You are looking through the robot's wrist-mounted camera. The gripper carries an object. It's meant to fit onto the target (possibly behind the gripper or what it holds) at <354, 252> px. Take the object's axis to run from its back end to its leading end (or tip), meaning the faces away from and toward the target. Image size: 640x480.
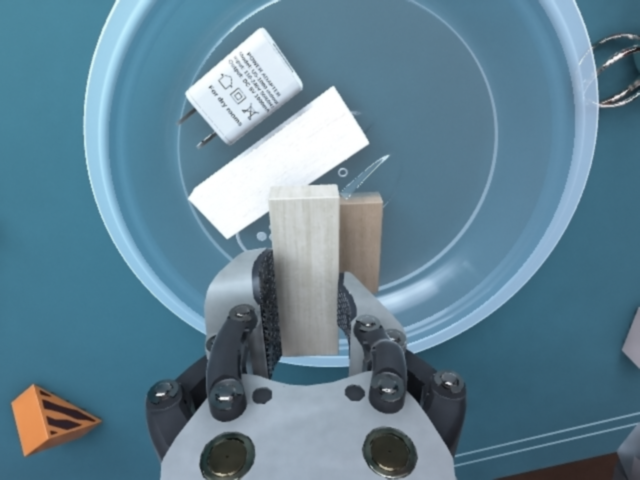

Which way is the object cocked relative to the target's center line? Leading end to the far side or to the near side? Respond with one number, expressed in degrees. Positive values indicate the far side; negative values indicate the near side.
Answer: +1

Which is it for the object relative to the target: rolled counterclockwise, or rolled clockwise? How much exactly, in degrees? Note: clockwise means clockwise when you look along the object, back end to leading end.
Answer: clockwise, 1°

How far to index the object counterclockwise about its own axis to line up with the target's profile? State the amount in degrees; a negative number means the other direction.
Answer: +1

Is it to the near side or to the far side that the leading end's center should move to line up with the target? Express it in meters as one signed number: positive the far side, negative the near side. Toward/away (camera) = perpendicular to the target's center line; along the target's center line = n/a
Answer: +0.0066

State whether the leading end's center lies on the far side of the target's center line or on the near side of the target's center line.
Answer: near side
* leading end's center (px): (307,269)
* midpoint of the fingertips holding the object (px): (307,281)
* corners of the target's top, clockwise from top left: (327,203), (384,201), (378,294), (329,296)
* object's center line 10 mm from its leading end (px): (307,281)
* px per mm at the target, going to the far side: 1.5
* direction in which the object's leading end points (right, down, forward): [-0.03, -0.49, 0.87]
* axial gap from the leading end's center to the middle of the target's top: 0.0212 m
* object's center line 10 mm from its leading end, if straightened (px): (307,281)
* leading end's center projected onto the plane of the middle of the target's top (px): (307,247)
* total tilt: 1°
